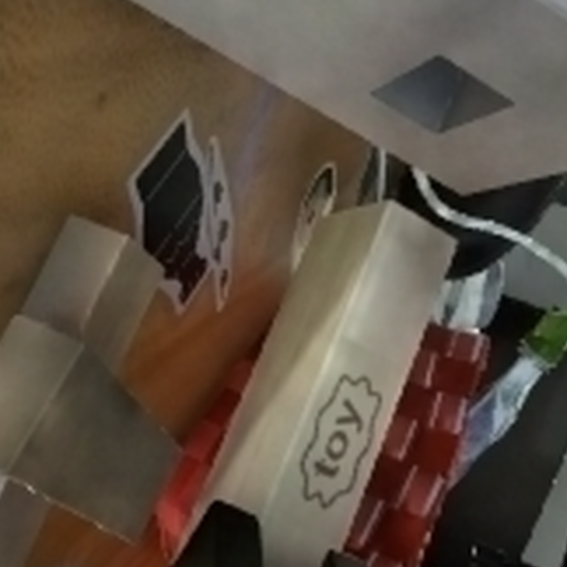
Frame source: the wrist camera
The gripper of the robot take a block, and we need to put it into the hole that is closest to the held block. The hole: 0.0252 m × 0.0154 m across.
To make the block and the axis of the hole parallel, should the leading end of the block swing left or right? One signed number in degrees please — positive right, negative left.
1.4
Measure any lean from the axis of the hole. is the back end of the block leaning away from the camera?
no
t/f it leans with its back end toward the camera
true
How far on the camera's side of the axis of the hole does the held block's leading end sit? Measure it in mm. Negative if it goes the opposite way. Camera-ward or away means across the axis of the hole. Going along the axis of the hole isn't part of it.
-6.5
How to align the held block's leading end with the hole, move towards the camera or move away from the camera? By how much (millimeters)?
6.5 mm towards
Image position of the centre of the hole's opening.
(437, 98)
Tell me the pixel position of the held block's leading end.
(384, 227)
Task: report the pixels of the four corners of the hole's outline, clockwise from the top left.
(368, 93), (439, 54), (517, 104), (436, 134)
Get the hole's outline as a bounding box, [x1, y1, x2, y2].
[368, 54, 517, 134]
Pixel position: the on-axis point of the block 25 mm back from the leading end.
(331, 360)
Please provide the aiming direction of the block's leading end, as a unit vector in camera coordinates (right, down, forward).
[0.38, -0.89, 0.23]
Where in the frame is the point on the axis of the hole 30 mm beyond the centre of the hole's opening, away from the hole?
(368, 257)
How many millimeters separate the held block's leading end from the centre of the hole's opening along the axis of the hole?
22.4 mm
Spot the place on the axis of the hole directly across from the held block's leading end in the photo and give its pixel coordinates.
(386, 216)
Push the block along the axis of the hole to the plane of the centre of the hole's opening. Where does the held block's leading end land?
(433, 114)
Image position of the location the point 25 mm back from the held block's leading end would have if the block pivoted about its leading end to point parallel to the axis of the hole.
(327, 359)
